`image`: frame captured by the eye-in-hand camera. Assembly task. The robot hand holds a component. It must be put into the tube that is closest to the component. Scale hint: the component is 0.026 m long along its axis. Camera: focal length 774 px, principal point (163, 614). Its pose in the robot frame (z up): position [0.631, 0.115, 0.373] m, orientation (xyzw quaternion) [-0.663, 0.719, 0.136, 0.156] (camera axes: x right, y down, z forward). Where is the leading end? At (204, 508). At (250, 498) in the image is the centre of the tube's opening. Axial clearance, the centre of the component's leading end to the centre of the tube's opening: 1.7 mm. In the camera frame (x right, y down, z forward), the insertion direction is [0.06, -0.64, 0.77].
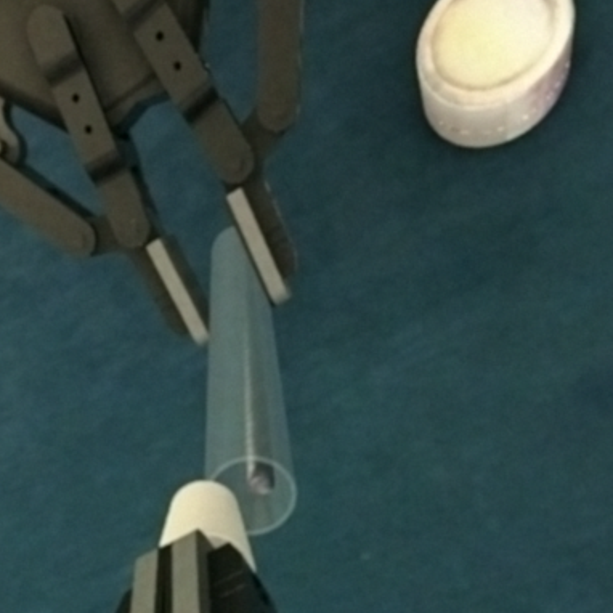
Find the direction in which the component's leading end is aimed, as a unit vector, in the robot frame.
[0.67, 0.22, -0.71]

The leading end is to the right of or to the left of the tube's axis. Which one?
Left

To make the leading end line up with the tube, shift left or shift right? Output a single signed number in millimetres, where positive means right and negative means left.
10.5

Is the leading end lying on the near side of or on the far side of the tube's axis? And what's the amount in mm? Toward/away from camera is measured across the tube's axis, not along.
Far side, 1.4 mm

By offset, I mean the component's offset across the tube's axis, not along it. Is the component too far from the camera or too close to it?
Too far from the camera, by 1.4 mm.

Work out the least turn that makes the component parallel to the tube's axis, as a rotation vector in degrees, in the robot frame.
[-1, 0, 0]

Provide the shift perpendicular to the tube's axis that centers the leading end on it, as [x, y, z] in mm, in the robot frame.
[0.4, -10.3, -2.6]

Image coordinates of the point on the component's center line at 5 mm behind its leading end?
(204, 520)

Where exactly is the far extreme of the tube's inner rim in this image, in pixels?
(249, 532)

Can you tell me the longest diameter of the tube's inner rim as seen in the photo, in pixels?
81 px

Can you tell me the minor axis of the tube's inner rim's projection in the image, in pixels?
70 px

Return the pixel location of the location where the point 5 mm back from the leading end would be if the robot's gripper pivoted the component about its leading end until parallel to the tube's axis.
(204, 520)

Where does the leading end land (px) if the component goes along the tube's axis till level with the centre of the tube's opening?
(204, 504)

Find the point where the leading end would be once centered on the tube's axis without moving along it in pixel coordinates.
(250, 502)
